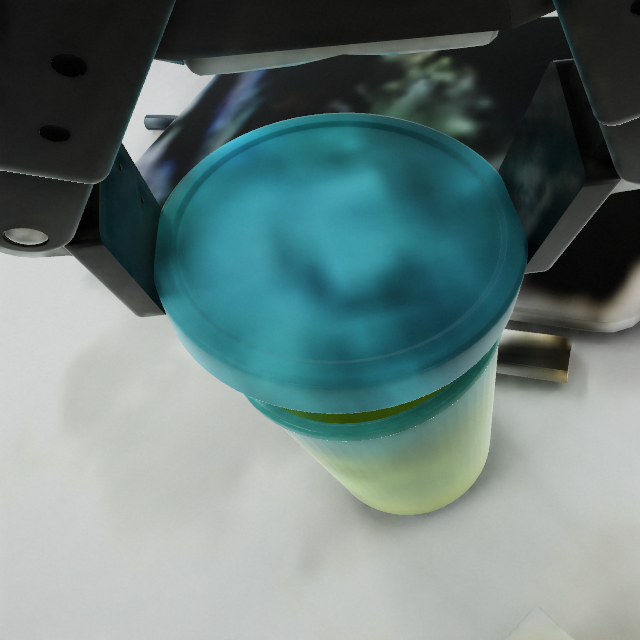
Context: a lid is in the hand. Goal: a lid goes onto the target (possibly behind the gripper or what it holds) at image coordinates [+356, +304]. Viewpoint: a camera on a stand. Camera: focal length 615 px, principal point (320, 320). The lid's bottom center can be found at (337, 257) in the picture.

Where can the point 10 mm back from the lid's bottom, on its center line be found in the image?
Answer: (336, 222)
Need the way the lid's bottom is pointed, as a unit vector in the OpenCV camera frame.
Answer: [0.06, 0.59, 0.80]
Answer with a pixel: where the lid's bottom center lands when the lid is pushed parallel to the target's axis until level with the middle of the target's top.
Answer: (359, 313)
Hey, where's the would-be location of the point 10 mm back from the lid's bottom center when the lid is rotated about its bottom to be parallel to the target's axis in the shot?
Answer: (324, 224)
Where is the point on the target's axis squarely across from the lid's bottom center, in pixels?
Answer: (335, 248)
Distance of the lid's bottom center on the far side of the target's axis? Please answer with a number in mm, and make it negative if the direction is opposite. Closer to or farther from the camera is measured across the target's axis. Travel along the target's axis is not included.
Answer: -2.8
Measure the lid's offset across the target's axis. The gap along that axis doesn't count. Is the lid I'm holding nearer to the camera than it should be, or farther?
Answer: It's nearer than it should be.
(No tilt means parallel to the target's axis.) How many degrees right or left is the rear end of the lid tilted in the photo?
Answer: 12° right.
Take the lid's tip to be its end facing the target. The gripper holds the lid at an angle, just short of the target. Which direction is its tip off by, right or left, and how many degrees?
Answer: Left, 12 degrees
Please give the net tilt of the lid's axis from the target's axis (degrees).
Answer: 13 degrees
